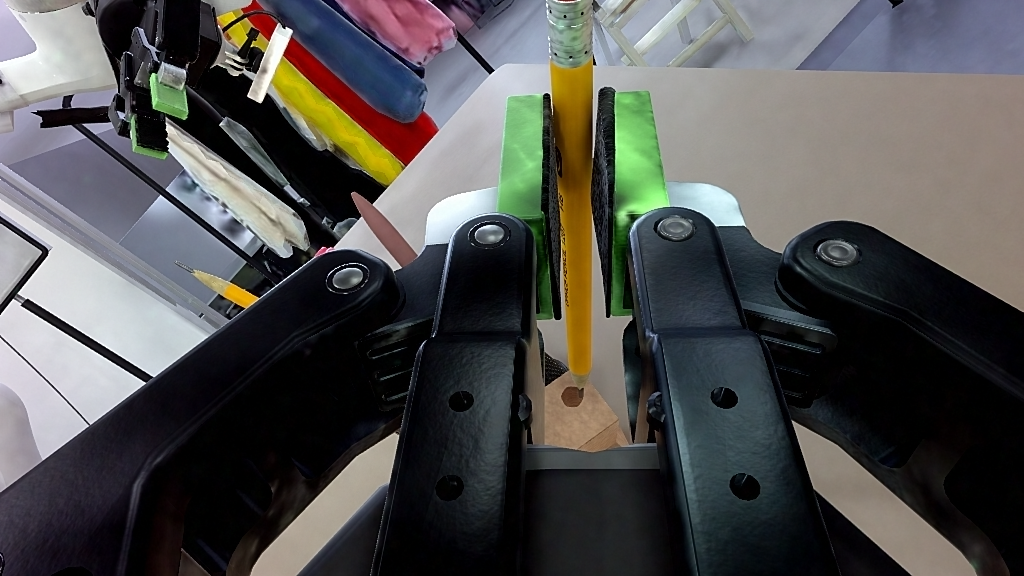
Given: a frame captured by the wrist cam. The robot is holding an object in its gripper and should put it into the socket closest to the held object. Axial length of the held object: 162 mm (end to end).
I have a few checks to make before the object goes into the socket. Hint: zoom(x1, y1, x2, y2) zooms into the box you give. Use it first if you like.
zoom(530, 340, 630, 440)
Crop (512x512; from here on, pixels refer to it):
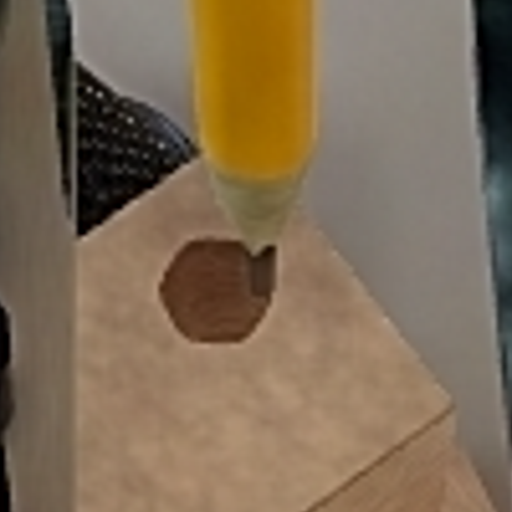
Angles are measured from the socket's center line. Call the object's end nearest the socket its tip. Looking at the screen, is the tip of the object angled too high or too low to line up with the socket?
Too low
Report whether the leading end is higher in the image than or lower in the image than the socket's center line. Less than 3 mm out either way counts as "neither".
neither
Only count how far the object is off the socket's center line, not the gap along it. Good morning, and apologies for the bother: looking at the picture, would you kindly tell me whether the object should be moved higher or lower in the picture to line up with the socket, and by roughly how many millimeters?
Higher, by 2 mm
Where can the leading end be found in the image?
[261, 292]
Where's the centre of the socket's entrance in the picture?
[216, 290]
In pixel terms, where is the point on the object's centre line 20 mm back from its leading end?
[258, 170]
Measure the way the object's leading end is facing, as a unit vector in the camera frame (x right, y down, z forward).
[0.10, 0.54, 0.83]
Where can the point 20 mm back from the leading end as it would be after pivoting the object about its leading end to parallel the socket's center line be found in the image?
[254, 215]
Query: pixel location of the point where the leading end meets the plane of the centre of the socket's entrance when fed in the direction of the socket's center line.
[263, 311]
